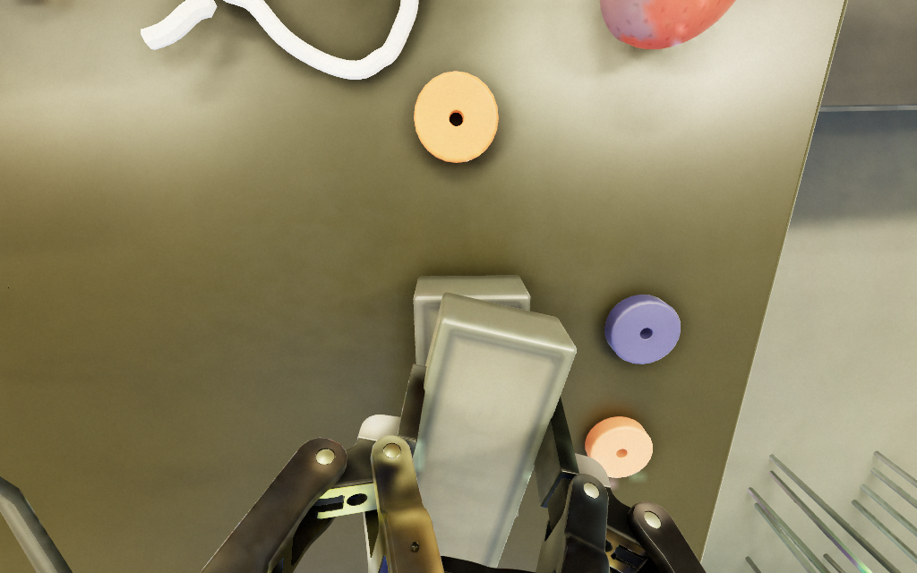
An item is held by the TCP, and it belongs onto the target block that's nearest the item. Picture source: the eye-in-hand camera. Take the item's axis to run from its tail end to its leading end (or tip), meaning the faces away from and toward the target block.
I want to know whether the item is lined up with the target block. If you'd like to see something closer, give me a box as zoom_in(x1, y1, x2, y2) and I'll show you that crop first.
zoom_in(300, 213, 660, 573)
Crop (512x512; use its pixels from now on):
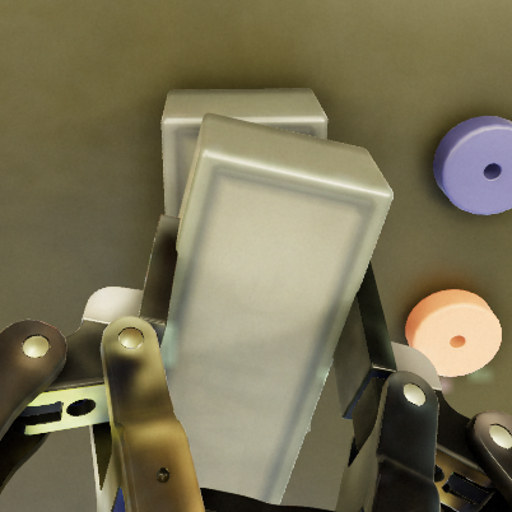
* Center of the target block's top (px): (243, 293)
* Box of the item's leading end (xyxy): [125, 109, 368, 457]
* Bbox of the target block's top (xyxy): [159, 116, 329, 438]
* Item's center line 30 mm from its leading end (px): (238, 370)
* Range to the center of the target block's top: 20.4 cm
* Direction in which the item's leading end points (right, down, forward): [0.00, -0.31, 0.95]
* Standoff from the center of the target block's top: 3.4 mm
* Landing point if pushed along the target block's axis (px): (235, 296)
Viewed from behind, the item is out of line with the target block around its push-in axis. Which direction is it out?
Clockwise
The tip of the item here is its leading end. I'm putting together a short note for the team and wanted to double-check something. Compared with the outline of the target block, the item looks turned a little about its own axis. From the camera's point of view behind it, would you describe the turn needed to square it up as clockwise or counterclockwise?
Counterclockwise
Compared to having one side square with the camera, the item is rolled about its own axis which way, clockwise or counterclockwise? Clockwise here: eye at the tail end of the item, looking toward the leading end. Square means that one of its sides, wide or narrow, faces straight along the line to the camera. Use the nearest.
Clockwise
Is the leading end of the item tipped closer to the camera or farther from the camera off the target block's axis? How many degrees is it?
Farther, 1 deg
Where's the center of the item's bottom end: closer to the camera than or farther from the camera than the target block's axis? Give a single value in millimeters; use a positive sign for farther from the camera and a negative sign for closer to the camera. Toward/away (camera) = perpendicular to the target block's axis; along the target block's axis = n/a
+0.6
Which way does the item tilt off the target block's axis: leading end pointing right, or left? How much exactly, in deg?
Right, 1 deg
